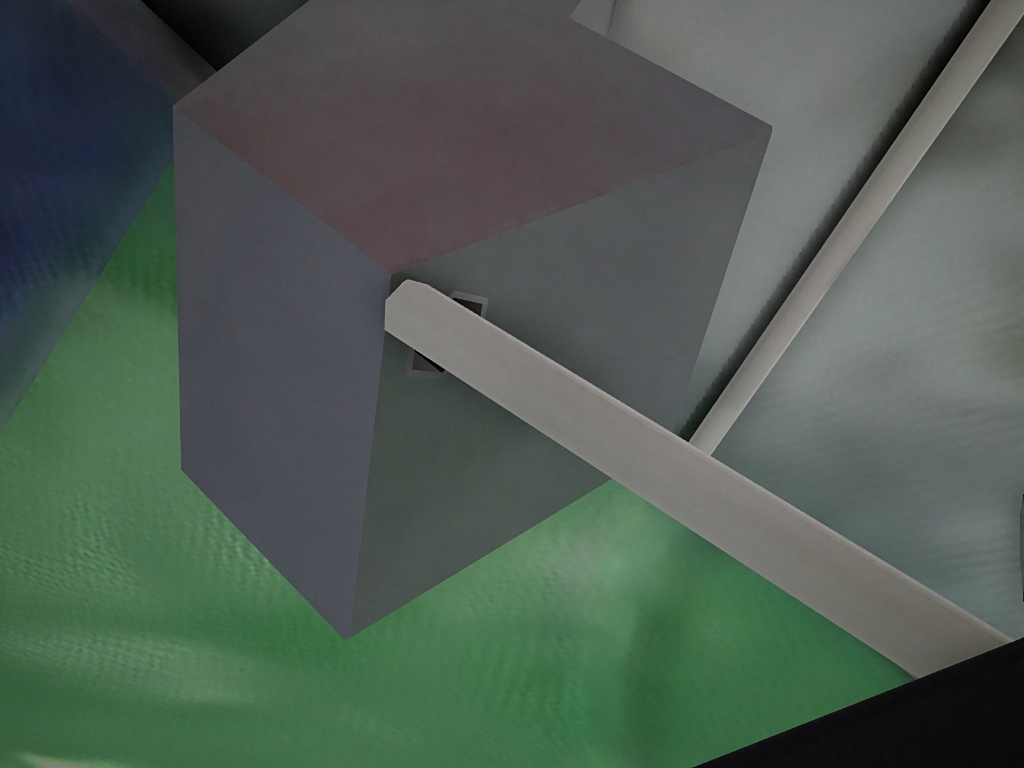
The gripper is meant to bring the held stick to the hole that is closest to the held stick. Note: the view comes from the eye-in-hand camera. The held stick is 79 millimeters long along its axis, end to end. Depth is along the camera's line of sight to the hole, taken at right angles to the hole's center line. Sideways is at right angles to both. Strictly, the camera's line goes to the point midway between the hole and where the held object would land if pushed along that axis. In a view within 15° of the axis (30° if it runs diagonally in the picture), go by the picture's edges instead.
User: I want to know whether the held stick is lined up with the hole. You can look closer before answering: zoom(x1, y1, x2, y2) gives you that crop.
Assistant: zoom(280, 50, 840, 610)
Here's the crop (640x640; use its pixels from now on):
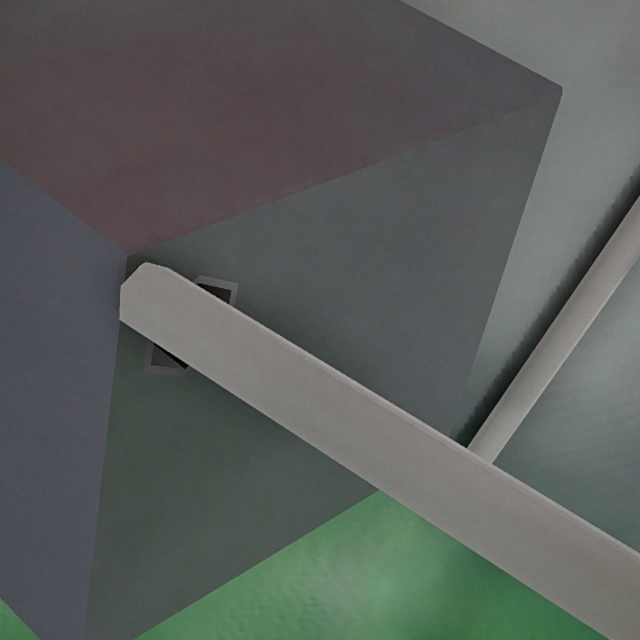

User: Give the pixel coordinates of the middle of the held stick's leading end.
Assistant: (139, 290)

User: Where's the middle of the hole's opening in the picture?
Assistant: (191, 327)

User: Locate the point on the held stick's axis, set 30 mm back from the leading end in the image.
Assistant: (582, 569)

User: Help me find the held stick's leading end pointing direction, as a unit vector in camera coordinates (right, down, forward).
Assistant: [-0.72, -0.46, 0.51]

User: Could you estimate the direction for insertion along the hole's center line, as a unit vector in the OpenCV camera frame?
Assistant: [-0.69, -0.54, 0.49]

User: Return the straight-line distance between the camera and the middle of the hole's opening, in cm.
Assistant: 8.5 cm

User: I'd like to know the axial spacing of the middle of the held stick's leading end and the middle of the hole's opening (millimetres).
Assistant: 1.6 mm

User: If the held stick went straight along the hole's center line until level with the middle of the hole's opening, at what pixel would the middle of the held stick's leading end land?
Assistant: (122, 277)

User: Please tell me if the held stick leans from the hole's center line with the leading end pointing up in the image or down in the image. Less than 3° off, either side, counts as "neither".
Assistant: down

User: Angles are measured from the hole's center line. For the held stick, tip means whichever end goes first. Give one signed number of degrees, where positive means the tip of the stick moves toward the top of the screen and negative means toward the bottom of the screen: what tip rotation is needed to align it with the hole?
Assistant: 4.7

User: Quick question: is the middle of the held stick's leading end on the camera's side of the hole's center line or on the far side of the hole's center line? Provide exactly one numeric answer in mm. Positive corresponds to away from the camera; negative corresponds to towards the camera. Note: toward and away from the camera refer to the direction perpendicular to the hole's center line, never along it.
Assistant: -9.0

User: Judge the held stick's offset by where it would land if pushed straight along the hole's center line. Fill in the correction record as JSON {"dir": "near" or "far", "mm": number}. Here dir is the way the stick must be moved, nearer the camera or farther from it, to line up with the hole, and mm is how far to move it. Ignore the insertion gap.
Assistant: {"dir": "far", "mm": 9.0}

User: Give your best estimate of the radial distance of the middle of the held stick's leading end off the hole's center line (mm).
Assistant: 9.0 mm
